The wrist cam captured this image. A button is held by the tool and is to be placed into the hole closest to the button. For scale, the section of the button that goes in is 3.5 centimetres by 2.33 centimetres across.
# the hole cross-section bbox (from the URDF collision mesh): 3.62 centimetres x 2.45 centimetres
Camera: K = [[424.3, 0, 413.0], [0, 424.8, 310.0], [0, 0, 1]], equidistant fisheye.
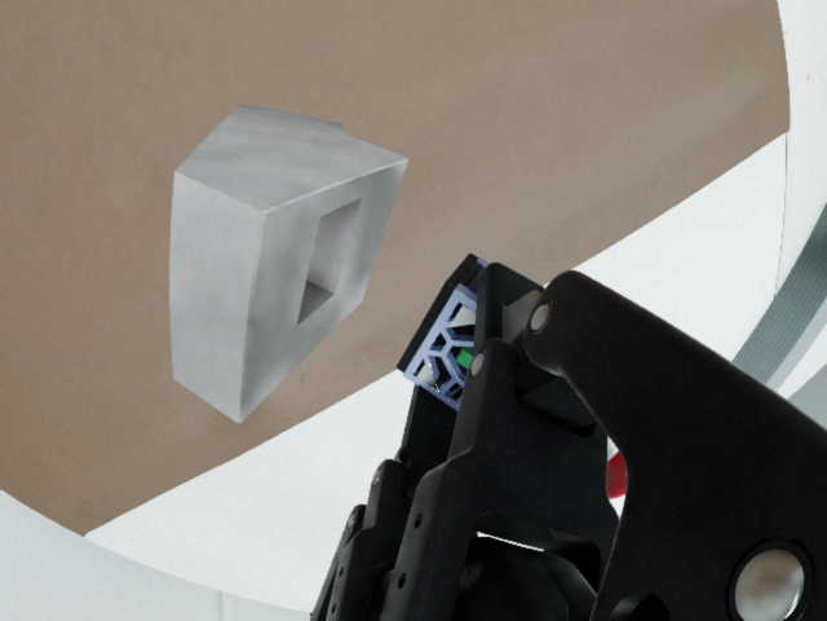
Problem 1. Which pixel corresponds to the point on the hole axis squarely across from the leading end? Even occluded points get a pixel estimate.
[431, 310]
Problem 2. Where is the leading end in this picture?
[432, 310]
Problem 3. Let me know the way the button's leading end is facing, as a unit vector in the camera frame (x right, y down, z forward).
[-0.83, -0.55, 0.11]
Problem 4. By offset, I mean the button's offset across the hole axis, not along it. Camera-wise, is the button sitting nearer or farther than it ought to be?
farther
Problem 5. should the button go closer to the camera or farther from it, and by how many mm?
closer to the camera, 4 mm
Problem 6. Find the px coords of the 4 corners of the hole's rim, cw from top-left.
[321, 216], [362, 197], [335, 293], [296, 326]
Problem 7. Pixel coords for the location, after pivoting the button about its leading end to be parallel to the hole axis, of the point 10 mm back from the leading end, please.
[463, 325]
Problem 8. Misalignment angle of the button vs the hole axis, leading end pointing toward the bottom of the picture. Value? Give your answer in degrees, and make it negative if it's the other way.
-7.3
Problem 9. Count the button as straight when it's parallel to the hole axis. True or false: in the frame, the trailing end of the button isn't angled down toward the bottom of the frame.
False
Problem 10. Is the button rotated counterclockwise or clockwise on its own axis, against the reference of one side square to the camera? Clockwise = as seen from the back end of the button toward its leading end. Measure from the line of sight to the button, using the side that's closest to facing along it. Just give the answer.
Counterclockwise
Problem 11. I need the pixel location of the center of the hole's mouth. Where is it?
[328, 260]
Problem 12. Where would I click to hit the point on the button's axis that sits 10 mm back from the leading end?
[460, 329]
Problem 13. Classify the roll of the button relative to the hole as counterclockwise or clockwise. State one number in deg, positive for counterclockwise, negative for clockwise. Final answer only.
+3.6
